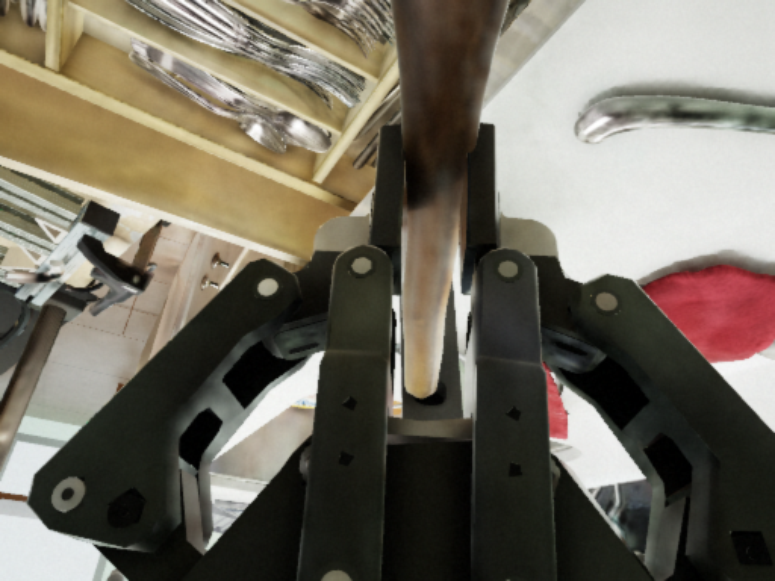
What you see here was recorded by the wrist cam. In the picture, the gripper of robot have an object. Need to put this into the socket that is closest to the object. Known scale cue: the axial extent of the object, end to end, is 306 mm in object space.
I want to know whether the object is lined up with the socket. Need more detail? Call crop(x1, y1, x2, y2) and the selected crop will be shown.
crop(350, 310, 510, 470)
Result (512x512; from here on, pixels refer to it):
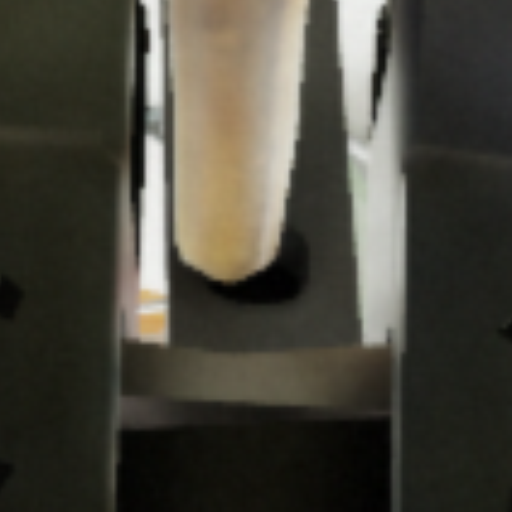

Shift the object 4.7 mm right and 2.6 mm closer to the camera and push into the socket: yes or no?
Yes. It's already straight, so go ahead.
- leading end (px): (227, 241)
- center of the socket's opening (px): (255, 261)
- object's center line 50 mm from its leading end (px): (236, 117)
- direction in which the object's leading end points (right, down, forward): [0.03, 0.48, 0.87]
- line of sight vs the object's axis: 19 deg
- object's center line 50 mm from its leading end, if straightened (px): (239, 110)
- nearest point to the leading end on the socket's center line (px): (255, 261)
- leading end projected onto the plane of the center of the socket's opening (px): (227, 242)
